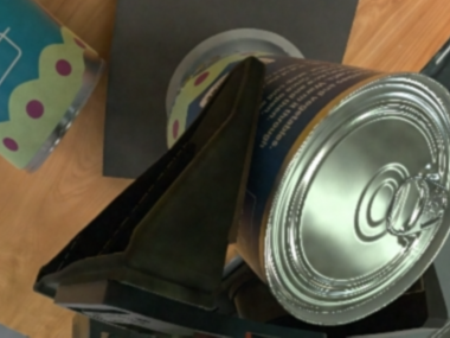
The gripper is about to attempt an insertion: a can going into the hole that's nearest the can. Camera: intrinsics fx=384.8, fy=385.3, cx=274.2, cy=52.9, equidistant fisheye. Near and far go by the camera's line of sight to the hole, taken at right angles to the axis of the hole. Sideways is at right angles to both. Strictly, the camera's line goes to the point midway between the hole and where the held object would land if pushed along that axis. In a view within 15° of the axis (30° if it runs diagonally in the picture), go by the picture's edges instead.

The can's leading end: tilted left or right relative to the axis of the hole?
left
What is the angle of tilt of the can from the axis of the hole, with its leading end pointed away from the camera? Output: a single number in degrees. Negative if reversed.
+7
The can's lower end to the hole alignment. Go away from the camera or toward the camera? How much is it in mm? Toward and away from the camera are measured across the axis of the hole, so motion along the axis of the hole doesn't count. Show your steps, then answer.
Leading end at (242, 127), hole at (243, 103)
Gap along the axis ≈ 36.9 mm
Pushed straight in, it lands at (227, 100)
Its miss has a component of 10.3 px toward the camera
Scale that way ≈ 1.4 px/mm
Offset = 10.3 / 1.4 = 7.4 mm
So: away, 7.4 mm
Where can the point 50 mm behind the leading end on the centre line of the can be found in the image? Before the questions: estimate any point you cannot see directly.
(289, 155)
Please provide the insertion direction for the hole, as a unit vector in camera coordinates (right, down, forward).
[-0.31, -0.30, 0.90]
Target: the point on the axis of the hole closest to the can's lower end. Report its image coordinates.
(259, 131)
